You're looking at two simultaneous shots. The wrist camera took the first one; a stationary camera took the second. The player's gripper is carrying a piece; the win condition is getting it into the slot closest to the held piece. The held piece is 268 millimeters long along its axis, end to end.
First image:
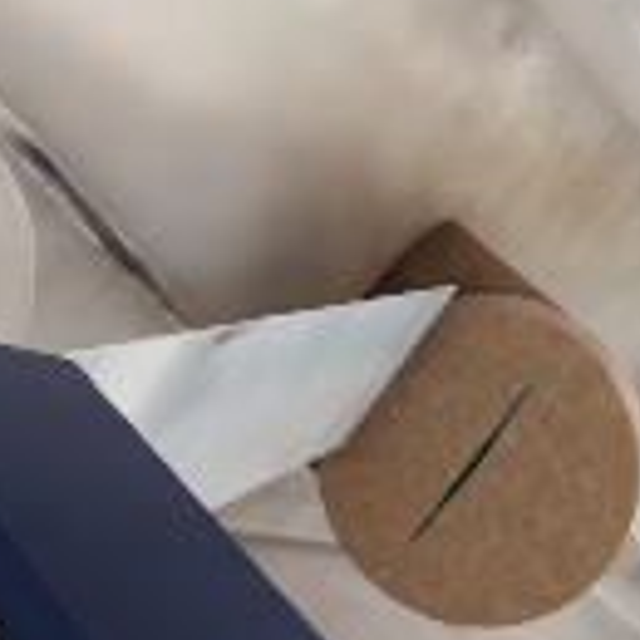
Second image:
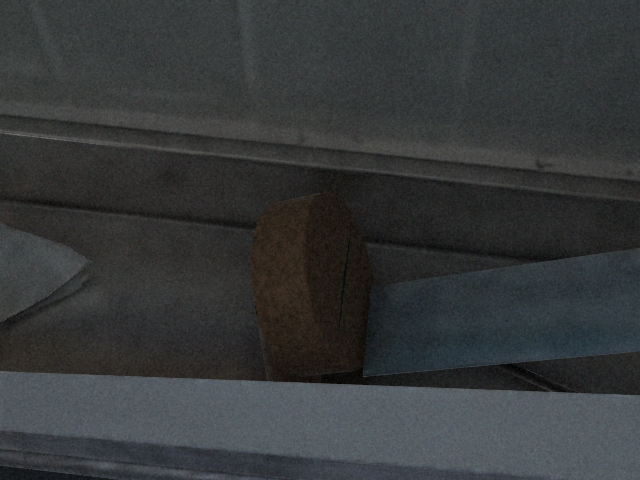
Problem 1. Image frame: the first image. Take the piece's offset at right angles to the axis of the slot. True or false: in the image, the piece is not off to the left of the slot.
False
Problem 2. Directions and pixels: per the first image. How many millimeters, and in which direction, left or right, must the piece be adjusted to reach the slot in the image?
18.6 mm, right
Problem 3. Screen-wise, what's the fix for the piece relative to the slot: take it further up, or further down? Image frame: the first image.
Take it further down on the screen.
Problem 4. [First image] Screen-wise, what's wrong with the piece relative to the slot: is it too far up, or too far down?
It's too far up on the screen.
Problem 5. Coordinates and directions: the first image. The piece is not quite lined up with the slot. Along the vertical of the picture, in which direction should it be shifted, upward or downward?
Downward
